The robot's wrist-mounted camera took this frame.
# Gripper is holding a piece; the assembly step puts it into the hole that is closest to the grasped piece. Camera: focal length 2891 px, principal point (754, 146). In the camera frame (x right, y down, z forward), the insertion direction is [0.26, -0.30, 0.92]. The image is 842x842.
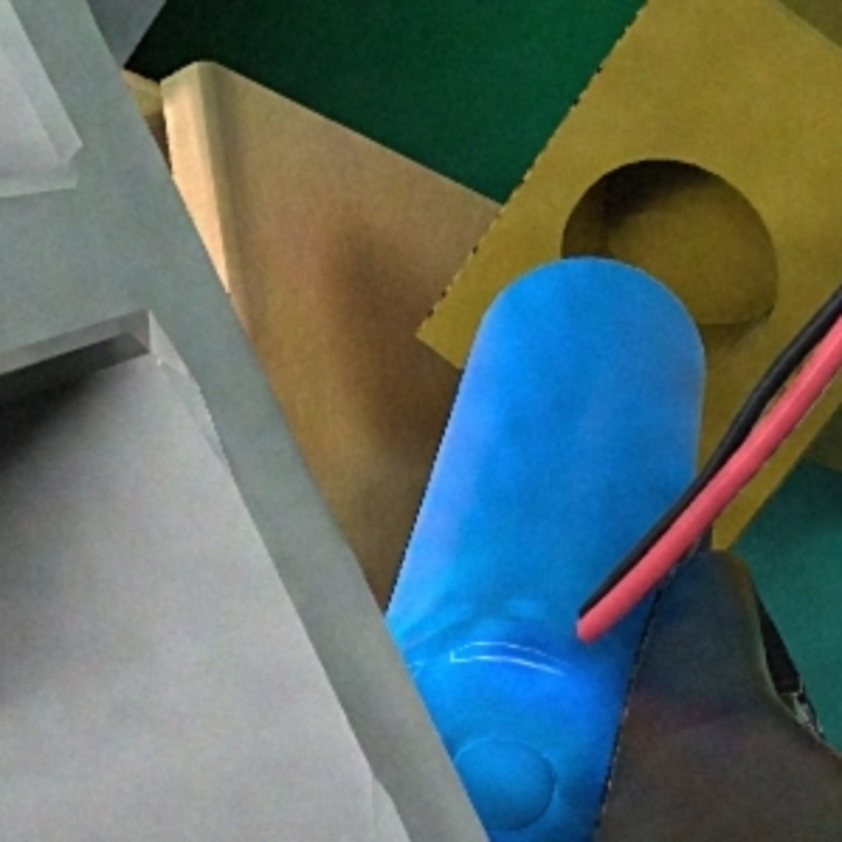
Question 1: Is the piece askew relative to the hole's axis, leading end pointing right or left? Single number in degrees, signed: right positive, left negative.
-14

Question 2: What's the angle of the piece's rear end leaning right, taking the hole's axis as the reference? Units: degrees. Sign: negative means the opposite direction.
14

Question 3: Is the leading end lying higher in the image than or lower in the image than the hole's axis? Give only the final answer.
lower

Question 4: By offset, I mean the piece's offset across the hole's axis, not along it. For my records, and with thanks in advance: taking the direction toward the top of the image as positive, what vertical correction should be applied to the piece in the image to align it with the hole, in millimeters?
+2 mm

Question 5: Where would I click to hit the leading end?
(590, 362)

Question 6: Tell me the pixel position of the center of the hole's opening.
(668, 266)

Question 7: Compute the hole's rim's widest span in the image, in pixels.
225 px

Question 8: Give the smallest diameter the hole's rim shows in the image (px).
202 px

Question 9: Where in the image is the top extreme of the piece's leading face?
(588, 252)

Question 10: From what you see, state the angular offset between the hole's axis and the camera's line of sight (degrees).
26 degrees

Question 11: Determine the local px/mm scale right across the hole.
11.5

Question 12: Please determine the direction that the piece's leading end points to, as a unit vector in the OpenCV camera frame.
[0.02, -0.30, 0.95]

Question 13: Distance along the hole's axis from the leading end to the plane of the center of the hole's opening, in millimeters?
18 mm

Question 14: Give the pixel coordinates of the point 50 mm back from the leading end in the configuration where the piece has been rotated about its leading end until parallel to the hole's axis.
(340, 656)

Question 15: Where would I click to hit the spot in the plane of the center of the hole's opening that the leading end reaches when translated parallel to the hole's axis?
(657, 283)
